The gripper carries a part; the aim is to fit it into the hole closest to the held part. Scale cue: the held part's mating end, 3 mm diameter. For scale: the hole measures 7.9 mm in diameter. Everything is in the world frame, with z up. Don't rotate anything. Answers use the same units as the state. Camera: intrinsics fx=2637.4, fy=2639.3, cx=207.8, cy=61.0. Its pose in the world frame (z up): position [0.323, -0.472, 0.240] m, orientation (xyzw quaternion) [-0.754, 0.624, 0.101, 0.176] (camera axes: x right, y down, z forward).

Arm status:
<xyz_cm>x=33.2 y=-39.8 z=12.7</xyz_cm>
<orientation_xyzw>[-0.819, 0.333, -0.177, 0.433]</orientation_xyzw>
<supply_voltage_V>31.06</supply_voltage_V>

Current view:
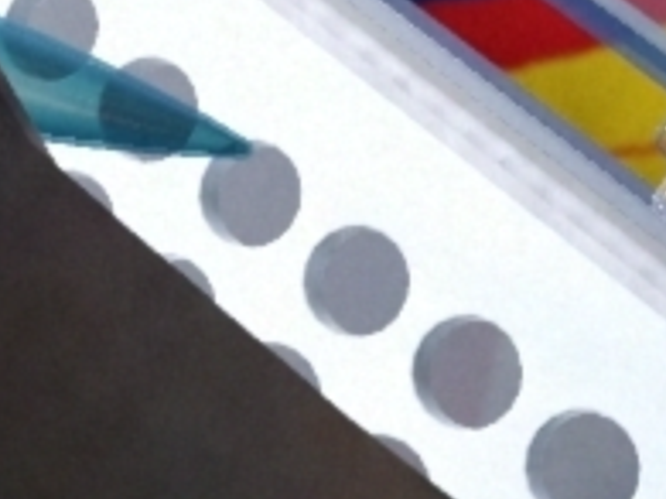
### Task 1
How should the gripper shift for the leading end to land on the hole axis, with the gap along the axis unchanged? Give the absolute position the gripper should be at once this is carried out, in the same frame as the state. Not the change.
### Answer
x=32.9 y=-39.8 z=12.7

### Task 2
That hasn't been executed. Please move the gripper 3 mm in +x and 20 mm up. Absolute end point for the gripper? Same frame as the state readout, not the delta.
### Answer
x=33.5 y=-39.8 z=14.7
